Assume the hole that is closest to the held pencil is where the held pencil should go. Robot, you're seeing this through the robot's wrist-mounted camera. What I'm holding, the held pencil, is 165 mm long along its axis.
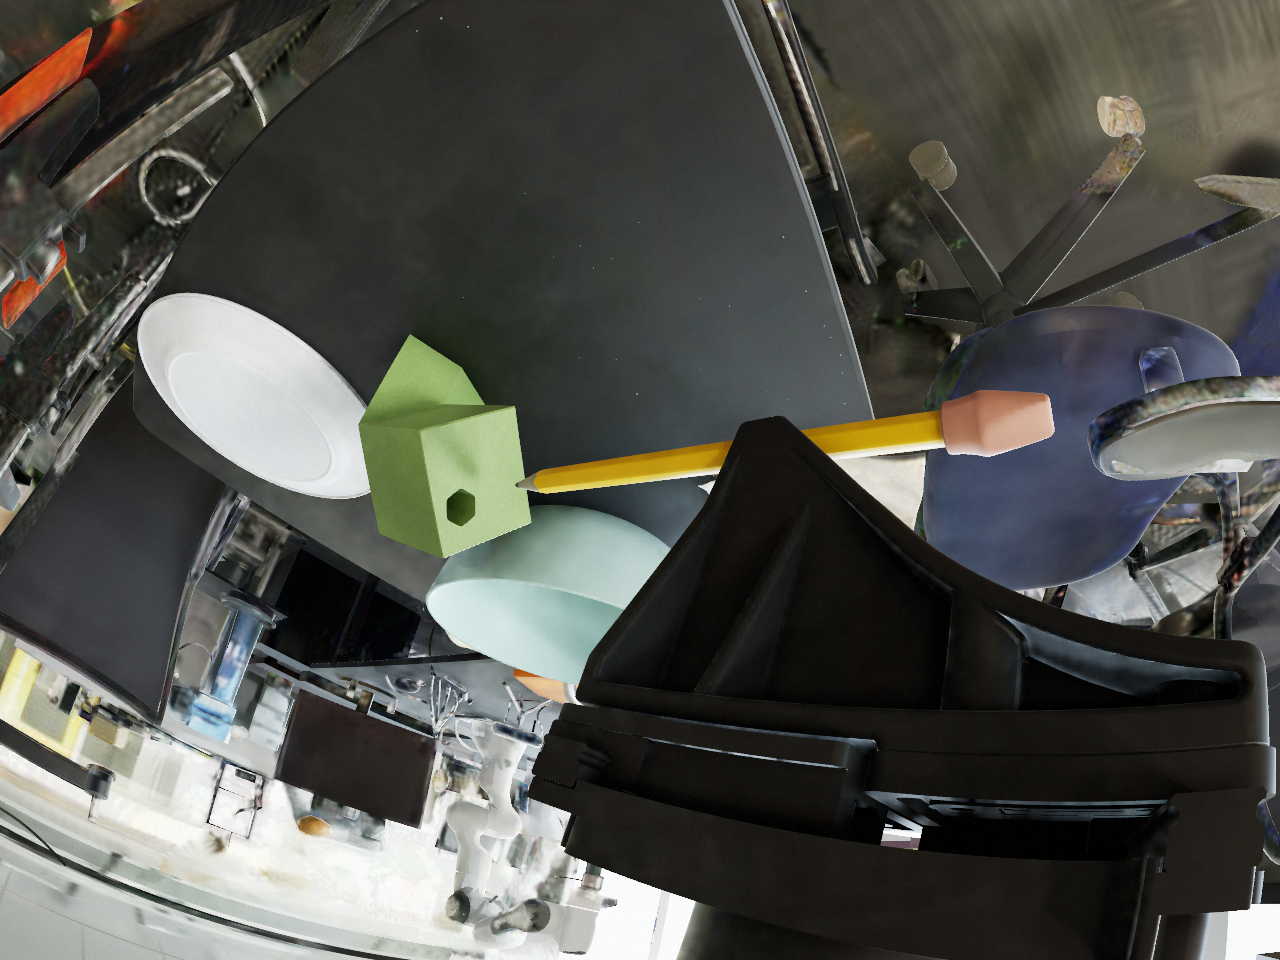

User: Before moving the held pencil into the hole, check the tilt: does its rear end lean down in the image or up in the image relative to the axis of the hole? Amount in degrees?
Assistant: Up, 11°

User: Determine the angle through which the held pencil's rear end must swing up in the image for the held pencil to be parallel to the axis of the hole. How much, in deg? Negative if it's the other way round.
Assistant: -11

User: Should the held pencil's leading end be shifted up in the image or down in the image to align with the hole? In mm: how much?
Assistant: Down, 11.7 mm

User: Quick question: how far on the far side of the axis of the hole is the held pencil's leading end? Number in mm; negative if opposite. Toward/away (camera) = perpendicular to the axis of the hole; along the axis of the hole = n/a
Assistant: 8.1

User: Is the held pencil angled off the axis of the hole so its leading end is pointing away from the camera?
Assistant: Yes

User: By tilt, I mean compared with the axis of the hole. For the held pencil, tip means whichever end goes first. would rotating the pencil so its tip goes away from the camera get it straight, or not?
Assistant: no

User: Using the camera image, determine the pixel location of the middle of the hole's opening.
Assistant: (461, 507)

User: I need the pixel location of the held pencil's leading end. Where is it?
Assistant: (516, 485)

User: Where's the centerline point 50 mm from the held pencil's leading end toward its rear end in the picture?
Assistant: (622, 470)

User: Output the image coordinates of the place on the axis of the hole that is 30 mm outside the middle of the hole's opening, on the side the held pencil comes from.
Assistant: (512, 520)

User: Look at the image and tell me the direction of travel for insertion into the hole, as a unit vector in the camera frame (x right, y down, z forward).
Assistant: [-0.76, -0.10, 0.64]

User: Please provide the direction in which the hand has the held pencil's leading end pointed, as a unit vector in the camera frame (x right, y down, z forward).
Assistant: [-0.75, 0.09, 0.65]

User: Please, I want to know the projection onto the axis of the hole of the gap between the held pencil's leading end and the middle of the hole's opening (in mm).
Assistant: 18.6 mm

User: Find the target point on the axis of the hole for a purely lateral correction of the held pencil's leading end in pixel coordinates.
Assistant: (491, 515)

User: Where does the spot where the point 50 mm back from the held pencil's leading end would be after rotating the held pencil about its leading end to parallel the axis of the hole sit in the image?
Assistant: (624, 504)

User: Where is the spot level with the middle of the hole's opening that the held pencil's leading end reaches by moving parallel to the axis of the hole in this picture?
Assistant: (485, 479)
